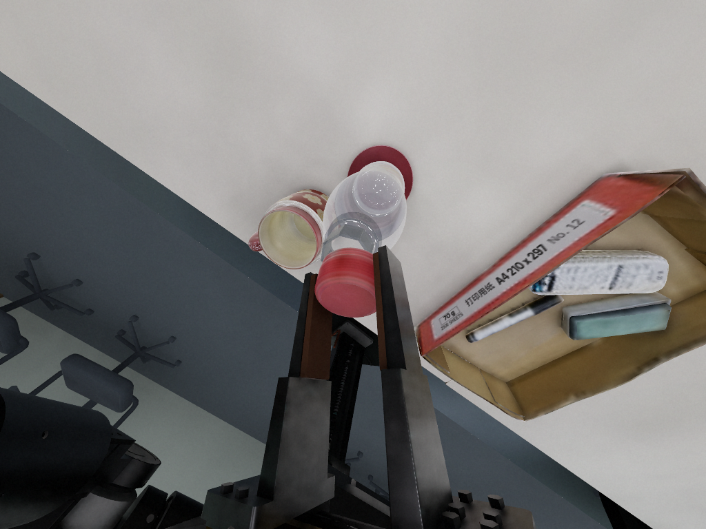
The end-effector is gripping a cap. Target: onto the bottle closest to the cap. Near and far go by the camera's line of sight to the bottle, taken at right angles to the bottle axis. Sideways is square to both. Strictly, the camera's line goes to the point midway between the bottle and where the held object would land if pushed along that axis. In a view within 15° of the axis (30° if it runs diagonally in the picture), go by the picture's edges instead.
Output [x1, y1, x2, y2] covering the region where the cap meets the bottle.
[310, 230, 420, 340]
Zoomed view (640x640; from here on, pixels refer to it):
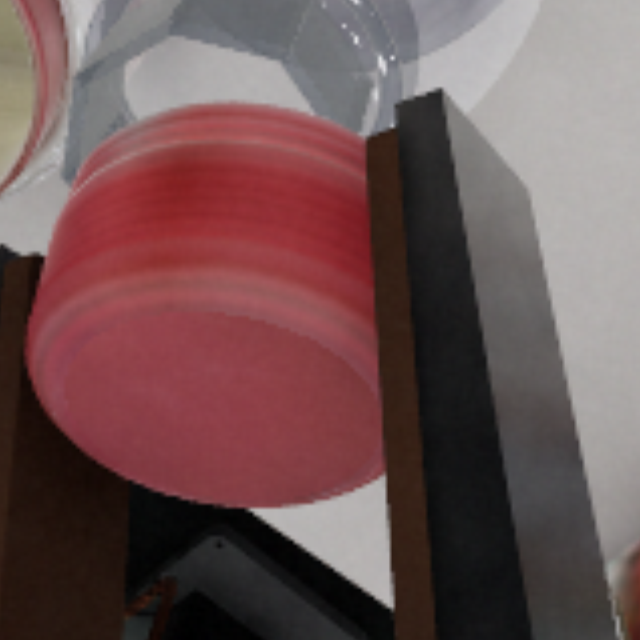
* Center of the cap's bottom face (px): (252, 239)
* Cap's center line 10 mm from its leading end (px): (236, 330)
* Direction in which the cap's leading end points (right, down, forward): [0.13, -0.71, 0.70]
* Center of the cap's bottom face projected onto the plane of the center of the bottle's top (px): (264, 207)
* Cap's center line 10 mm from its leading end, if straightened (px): (228, 302)
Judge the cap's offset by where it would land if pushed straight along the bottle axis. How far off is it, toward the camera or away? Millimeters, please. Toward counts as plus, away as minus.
-1.8 mm
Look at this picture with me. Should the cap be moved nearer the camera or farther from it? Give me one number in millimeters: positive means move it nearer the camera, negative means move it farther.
+1.8 mm
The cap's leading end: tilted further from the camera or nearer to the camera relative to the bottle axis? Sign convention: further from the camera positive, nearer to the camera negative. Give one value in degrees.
-14
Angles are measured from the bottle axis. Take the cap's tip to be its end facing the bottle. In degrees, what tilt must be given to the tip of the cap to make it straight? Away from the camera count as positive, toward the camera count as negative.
+14°
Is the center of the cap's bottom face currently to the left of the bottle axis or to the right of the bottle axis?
Right
